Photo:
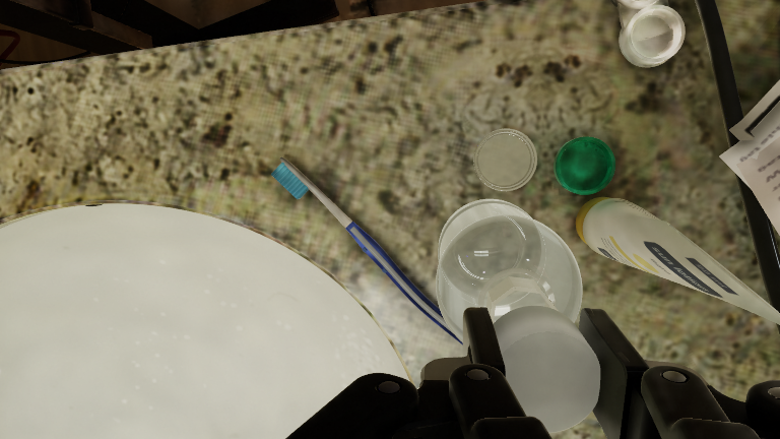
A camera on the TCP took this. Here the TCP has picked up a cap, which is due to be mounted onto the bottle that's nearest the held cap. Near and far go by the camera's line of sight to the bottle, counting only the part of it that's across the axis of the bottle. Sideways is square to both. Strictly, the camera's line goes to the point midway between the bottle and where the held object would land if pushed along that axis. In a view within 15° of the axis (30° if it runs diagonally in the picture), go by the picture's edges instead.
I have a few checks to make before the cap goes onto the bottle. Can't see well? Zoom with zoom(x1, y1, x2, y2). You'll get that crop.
zoom(430, 229, 640, 439)
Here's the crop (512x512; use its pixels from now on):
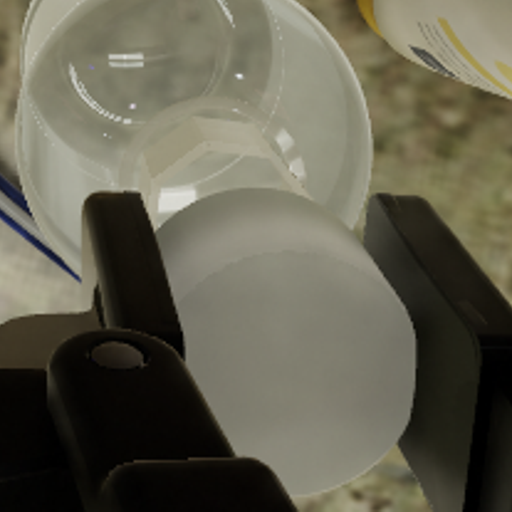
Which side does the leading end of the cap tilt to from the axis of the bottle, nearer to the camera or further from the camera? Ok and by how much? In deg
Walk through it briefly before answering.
Leading end at (250, 304)
10 mm back along its center line: (269, 342)
If it were straight, that would be at (263, 335)
The difference has a component of 8.8 px further from the camera
At about 8.96 px/mm, that's 8.8 / 8.96 = 1.0 mm
Its rear end leans asin(1.0 / 10) = 6° that way, so its leading end points nearer to the camera
So: 6° nearer
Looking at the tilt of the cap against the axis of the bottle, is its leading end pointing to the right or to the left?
left
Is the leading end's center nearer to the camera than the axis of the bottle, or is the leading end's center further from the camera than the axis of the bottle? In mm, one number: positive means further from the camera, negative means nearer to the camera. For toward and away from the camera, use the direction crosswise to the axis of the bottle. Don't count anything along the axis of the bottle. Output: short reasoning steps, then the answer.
Leading end at (250, 304), bottle at (227, 222)
Gap along the axis ≈ 30.2 mm
Pushed straight on, it lands at (219, 231)
Its miss has a component of 5.1 px further from the camera
Scale that way ≈ 7.14 px/mm
Offset = 5.1 / 7.14 = 0.7 mm
So: +0.7
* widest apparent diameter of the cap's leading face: 252 px
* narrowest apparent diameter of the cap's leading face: 232 px
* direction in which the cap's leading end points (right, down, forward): [0.04, -0.18, 0.98]
